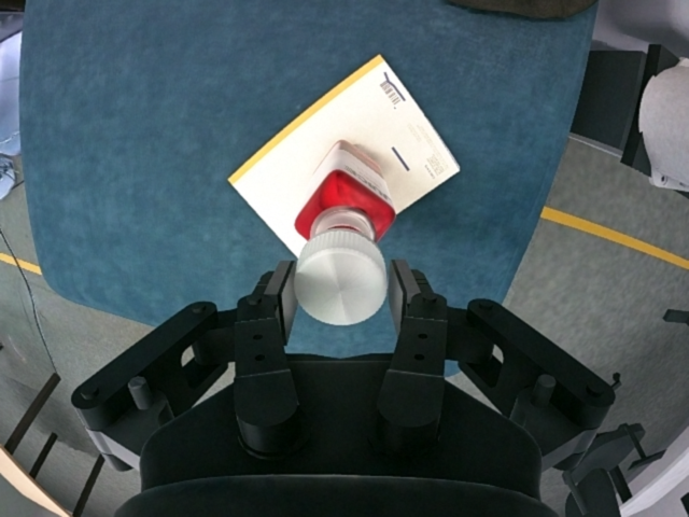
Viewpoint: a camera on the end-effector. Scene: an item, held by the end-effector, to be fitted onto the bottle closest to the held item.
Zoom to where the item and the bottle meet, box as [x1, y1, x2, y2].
[290, 170, 450, 330]
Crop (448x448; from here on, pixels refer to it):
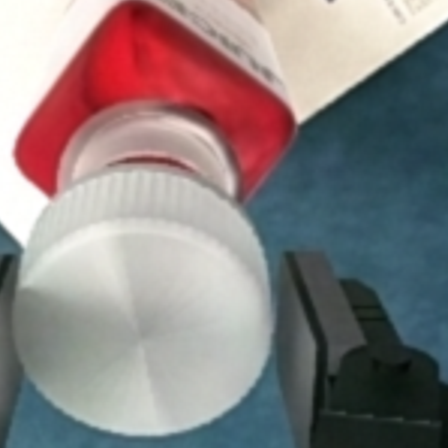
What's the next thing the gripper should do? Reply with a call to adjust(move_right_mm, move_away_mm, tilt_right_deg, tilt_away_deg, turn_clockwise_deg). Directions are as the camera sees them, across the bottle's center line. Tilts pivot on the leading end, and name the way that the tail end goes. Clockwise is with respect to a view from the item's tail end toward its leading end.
adjust(0.4, 8.6, 0, -2, 0)
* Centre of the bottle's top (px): (148, 230)
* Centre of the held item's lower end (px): (144, 273)
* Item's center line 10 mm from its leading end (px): (143, 306)
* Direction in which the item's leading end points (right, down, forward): [0.01, -0.50, 0.87]
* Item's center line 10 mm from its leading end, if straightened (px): (143, 304)
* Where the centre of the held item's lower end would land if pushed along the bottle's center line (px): (147, 191)
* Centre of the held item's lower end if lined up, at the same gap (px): (145, 317)
